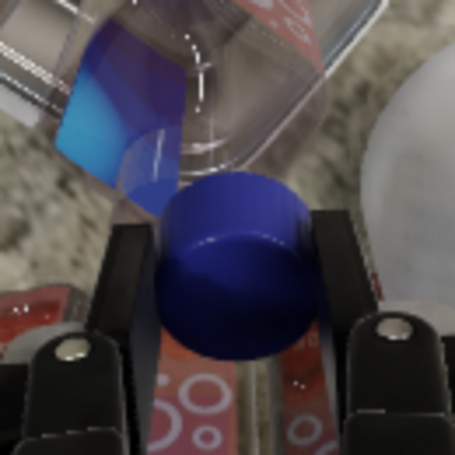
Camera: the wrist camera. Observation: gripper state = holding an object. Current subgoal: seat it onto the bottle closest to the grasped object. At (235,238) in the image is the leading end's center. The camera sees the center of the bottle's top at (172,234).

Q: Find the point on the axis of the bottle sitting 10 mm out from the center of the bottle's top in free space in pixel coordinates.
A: (169,267)

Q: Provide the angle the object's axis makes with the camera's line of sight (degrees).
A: 40

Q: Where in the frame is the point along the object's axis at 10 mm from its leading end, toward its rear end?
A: (236,275)

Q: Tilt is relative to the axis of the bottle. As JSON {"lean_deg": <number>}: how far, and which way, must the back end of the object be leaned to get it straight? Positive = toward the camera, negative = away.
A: {"lean_deg": 4}

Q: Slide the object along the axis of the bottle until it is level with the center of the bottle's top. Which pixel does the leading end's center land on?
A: (235,220)

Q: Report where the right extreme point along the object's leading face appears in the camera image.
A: (315,240)

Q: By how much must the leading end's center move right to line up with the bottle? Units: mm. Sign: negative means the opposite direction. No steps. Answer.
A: -12

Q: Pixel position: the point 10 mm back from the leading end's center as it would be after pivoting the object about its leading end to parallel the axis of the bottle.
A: (236,272)

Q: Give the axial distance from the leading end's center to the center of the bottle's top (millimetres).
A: 6

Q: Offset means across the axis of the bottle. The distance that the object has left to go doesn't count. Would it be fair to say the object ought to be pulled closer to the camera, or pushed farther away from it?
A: pushed

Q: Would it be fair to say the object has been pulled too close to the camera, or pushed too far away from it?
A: pulled
